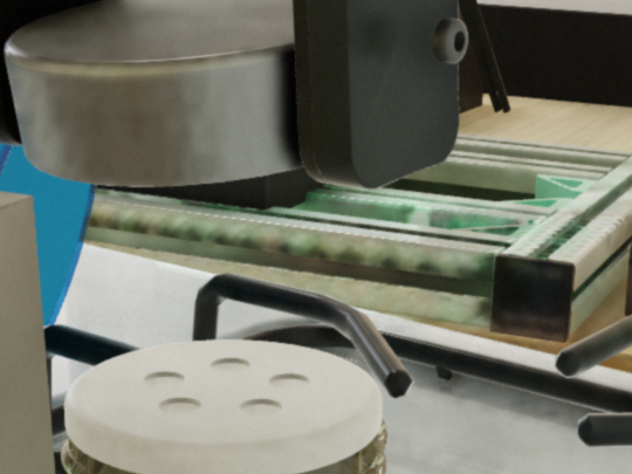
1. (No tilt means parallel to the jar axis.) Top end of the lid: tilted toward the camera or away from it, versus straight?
Toward
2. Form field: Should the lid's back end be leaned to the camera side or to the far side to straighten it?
The back end should be leaned 5° to the far side.
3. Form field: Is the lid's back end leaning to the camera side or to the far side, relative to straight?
The back end leans 5° to the camera side.
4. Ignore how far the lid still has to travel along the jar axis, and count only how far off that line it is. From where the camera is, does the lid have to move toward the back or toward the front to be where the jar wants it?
front
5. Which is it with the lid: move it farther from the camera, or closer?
Move it closer to the camera, 2.3 mm.
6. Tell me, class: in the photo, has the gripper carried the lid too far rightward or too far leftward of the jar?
It has carried it too far leftward.
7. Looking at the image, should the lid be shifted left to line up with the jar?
No
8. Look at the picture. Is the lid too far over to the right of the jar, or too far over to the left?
left
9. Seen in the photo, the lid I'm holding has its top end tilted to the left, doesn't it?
Yes
